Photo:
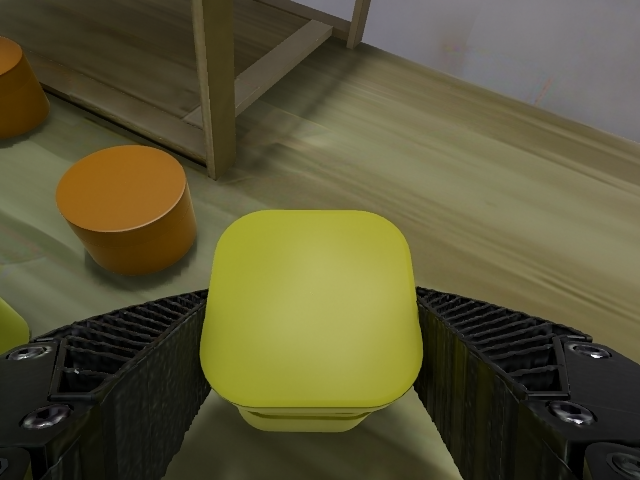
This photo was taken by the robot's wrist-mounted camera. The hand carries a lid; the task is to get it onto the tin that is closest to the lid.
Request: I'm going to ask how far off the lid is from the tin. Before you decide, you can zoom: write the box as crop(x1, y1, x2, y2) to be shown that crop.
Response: crop(180, 120, 540, 480)
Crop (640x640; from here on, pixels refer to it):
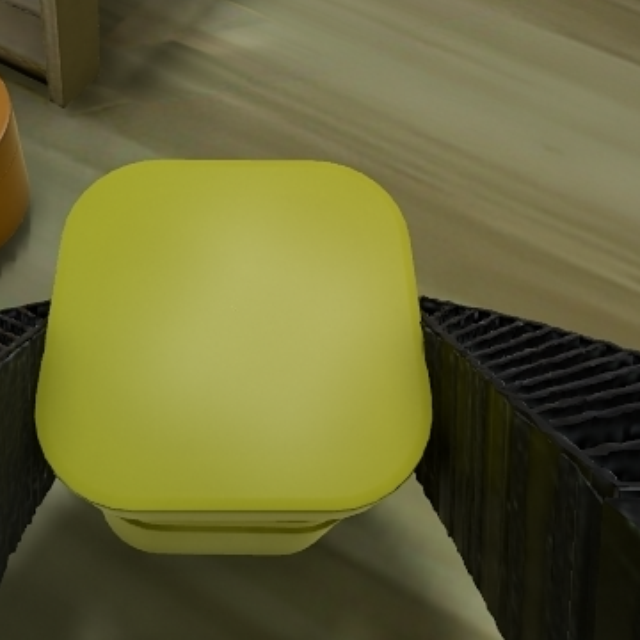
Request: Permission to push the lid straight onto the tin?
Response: Not yet. Tilt the lid's top 5° right and 7° to the far side, pivoting on its bottom. Shift the lid 2 mm right and 5 mm to the far side. Then push it straight on.
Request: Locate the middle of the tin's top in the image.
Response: (234, 378)
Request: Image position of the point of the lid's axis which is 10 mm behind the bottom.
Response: (235, 312)
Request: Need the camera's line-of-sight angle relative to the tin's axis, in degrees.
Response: 23°
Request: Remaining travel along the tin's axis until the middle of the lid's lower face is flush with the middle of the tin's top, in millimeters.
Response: 28 mm
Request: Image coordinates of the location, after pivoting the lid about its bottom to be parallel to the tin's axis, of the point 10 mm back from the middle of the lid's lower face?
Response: (242, 306)
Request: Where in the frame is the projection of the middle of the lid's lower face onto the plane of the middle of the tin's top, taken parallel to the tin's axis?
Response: (221, 398)
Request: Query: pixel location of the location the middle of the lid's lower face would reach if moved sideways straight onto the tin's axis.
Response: (250, 312)
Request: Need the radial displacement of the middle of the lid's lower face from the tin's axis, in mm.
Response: 5 mm
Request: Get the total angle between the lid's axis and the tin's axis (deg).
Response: 8°
